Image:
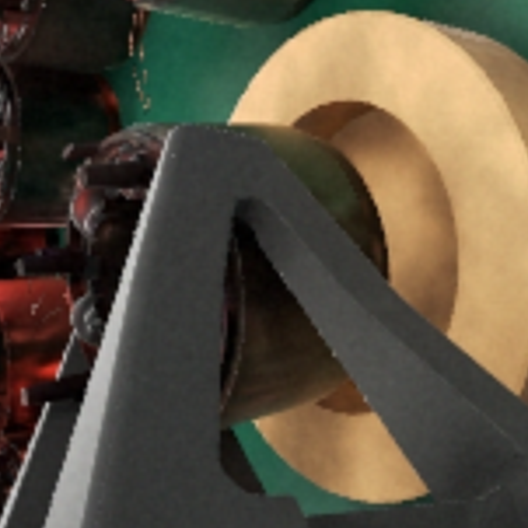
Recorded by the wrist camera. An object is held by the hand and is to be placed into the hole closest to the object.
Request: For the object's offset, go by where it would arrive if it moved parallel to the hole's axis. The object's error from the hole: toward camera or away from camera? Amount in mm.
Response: Away from camera, 7 mm.

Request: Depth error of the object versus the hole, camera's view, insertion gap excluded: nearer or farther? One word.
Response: farther

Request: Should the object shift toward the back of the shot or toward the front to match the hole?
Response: Toward the front

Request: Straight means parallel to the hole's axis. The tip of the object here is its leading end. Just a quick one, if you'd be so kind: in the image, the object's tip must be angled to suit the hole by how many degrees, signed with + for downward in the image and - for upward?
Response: +4°

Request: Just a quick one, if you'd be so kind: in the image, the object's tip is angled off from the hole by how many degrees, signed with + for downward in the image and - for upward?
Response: -4°

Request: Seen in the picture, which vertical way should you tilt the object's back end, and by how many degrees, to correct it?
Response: Up, 4°
